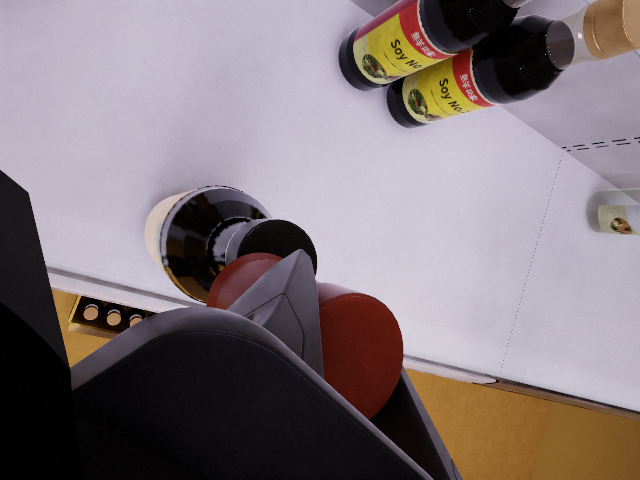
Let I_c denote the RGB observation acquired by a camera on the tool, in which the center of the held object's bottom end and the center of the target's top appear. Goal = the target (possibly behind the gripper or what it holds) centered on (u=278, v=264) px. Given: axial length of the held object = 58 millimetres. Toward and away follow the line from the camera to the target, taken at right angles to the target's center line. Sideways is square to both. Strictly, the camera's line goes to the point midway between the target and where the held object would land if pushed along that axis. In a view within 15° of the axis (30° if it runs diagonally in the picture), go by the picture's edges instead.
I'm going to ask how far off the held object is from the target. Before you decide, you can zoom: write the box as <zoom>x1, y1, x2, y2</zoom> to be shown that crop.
<zoom>80, 170, 390, 480</zoom>
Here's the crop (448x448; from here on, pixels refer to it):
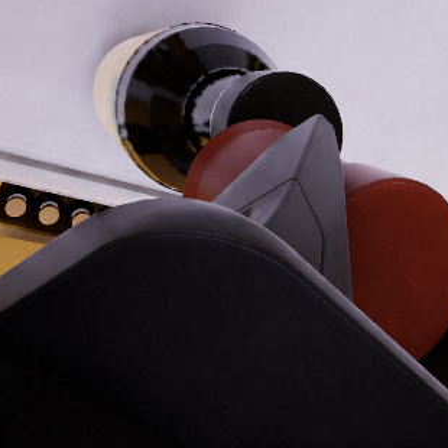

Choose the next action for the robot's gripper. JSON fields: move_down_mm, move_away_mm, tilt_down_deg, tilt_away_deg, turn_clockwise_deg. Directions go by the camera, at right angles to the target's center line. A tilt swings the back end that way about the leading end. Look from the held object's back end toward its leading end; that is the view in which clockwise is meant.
{"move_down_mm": -16.8, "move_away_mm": 2.2, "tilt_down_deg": 0, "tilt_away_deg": -4, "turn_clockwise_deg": 0}

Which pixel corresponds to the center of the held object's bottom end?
(260, 198)

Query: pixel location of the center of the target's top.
(287, 136)

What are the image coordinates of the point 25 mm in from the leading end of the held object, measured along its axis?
(305, 227)

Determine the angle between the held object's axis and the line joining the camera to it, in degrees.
26.1

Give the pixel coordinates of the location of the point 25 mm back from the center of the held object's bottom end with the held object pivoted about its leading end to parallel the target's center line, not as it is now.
(298, 224)

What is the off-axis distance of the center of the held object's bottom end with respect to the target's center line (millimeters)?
17
